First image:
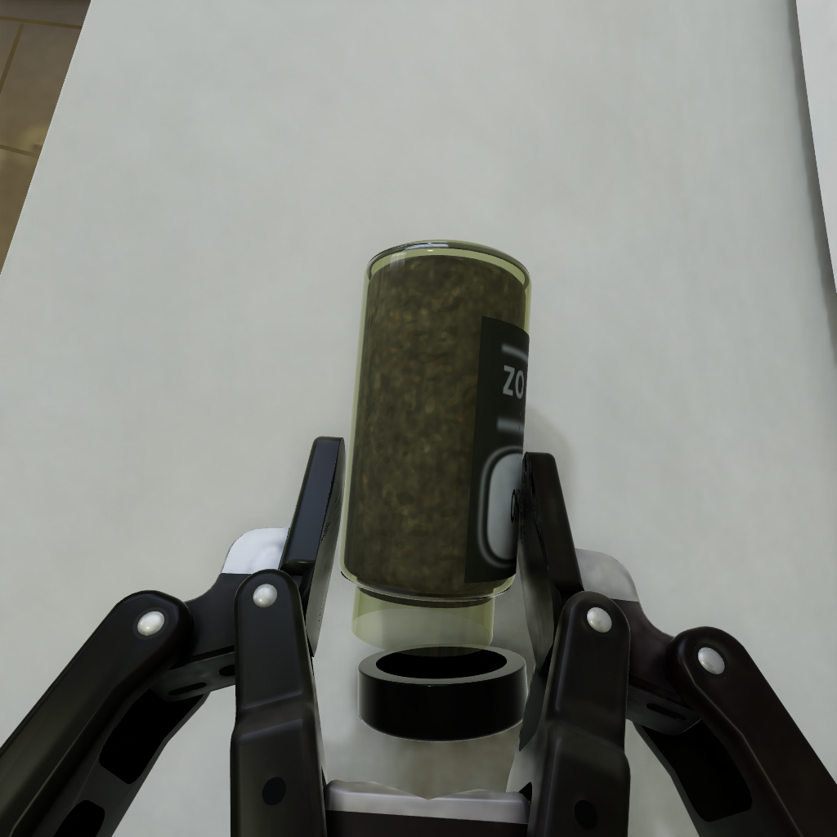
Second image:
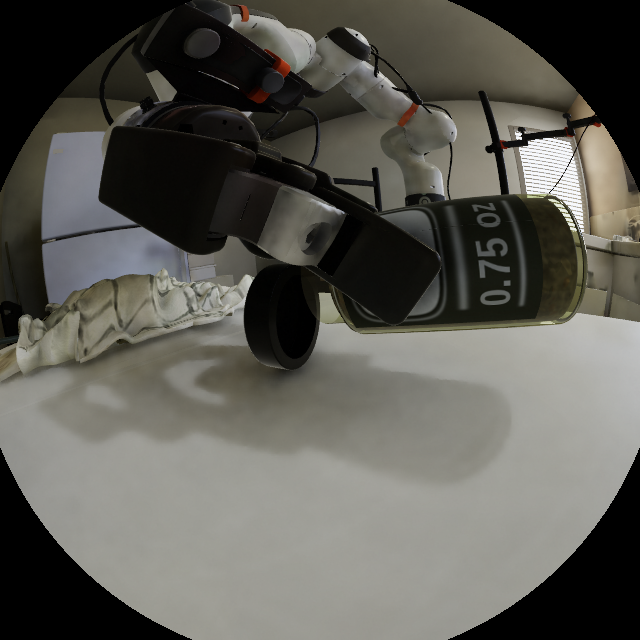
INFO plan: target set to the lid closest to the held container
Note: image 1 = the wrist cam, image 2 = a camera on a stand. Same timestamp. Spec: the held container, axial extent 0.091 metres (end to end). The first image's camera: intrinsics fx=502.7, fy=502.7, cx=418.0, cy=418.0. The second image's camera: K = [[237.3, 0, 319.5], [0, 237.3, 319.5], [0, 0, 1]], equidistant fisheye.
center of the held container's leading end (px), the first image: [421, 629]
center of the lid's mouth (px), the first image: [441, 660]
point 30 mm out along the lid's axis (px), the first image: [436, 545]
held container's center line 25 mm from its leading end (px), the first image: [429, 526]
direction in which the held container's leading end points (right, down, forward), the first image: [-0.08, 0.99, -0.09]
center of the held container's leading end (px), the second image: [325, 281]
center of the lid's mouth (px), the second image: [299, 316]
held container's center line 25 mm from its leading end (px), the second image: [385, 272]
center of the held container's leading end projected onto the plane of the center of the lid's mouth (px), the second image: [302, 281]
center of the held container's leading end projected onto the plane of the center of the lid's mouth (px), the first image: [422, 675]
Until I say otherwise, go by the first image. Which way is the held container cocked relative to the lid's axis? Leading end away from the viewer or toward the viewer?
away
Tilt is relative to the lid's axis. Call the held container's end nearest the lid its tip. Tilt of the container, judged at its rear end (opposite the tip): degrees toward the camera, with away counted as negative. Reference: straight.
8°
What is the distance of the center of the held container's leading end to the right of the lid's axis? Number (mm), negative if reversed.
-5
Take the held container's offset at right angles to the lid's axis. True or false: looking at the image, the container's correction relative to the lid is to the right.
True
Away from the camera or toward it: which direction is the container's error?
Toward the camera.
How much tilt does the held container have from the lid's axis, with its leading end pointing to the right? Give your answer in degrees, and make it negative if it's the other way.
-6
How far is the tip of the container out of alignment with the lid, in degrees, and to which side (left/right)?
6 degrees, left
